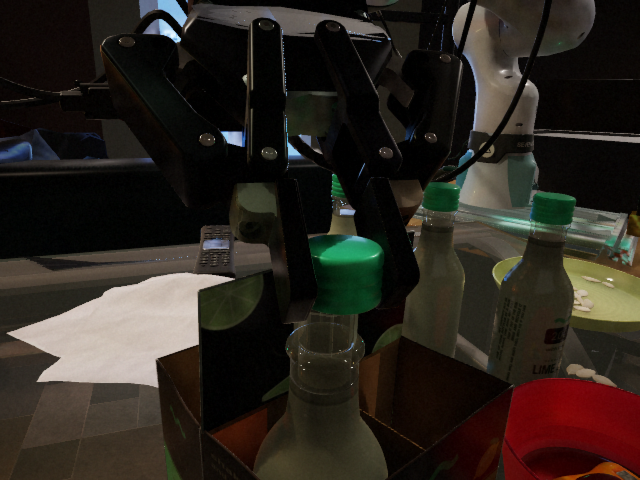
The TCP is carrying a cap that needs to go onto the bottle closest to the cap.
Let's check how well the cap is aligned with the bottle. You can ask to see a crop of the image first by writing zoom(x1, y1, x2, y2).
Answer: zoom(250, 200, 400, 350)
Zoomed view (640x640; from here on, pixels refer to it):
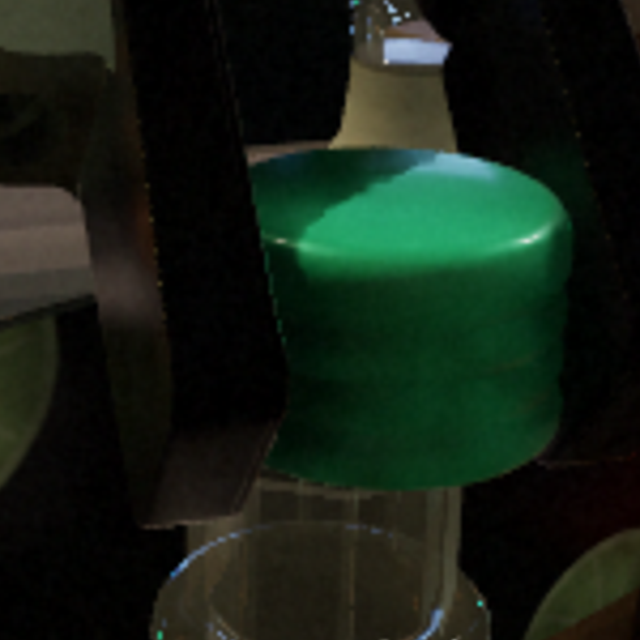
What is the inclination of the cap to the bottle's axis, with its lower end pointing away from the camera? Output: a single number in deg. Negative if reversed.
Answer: -0.5
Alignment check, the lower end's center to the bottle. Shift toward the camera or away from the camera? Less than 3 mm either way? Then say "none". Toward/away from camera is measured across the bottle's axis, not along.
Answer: none
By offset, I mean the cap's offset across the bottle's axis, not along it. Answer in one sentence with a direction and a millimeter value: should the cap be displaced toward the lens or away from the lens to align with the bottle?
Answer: It should be displaced 1 mm away from the lens.
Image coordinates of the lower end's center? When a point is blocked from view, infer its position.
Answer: (379, 415)
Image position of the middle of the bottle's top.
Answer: (328, 434)
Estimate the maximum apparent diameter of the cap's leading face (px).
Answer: 359
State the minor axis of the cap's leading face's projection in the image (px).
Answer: 152
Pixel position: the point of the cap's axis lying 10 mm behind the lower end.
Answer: (385, 286)
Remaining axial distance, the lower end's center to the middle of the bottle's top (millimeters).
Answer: 2 mm
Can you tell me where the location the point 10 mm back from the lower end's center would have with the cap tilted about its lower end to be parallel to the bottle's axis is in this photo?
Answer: (385, 286)
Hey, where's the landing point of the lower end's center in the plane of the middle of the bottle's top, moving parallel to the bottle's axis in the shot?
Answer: (377, 445)
